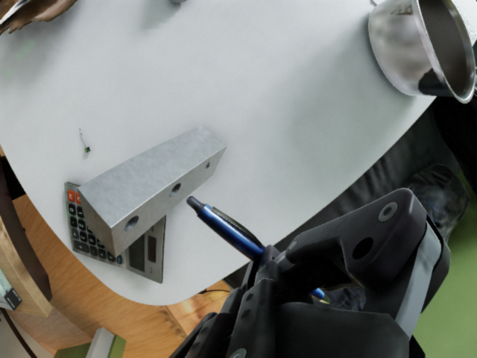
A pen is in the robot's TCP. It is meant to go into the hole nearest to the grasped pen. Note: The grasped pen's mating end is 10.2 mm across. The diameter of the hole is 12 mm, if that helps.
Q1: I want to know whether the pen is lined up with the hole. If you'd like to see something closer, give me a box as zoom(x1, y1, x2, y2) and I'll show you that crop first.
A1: zoom(150, 160, 250, 260)
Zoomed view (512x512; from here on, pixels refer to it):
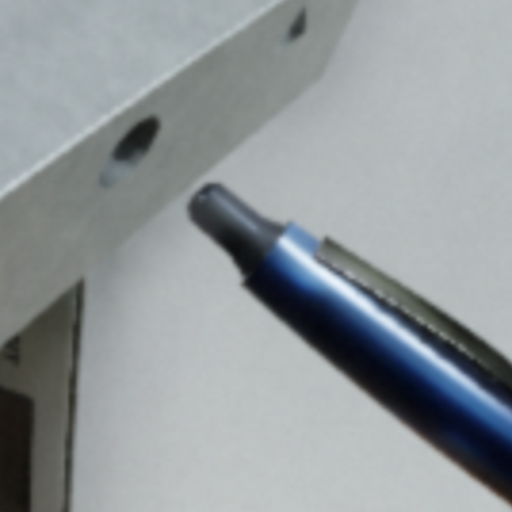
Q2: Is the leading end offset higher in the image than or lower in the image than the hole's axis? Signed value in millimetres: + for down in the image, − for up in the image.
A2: -1
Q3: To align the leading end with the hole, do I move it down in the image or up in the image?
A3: down
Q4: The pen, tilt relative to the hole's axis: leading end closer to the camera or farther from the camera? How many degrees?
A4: closer, 13.2°
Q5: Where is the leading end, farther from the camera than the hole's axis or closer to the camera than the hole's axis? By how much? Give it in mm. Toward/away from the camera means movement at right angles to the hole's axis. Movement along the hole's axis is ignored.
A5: closer, 11 mm
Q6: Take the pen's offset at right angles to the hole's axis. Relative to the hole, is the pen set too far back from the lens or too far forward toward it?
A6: Too far forward toward the lens, 11 mm.
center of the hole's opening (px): [129, 152]
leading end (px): [194, 193]
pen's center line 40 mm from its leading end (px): [449, 396]
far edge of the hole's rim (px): [140, 161]
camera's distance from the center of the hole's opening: 14.2 cm
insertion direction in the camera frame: [-0.80, -0.59, 0.11]
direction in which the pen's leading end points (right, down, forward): [-0.76, -0.64, -0.11]
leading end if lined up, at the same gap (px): [204, 214]
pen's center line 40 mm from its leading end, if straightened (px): [463, 400]
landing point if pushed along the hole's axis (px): [114, 127]
